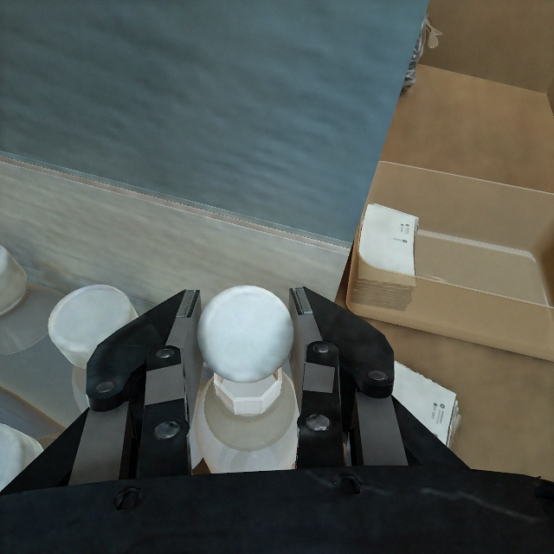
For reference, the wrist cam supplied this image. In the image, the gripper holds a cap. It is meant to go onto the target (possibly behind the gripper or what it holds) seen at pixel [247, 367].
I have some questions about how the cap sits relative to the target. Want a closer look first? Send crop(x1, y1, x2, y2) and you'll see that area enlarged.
crop(130, 210, 330, 410)
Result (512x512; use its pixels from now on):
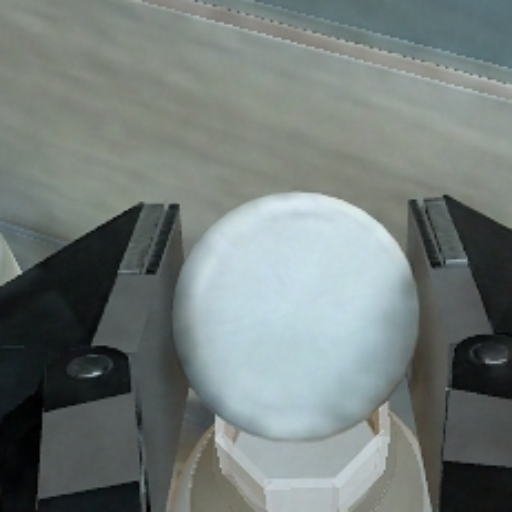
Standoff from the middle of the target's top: 9.8 mm
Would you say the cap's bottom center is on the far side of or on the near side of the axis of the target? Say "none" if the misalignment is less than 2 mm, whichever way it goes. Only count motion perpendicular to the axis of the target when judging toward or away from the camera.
Far side
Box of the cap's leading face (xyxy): [183, 217, 408, 443]
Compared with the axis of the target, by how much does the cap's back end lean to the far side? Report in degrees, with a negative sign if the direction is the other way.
-22
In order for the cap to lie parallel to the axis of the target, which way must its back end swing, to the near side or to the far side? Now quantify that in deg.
22 degrees to the far side
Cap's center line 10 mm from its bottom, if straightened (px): (295, 290)
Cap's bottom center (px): (297, 326)
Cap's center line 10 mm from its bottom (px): (296, 317)
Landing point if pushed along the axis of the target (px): (298, 357)
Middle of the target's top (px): (302, 402)
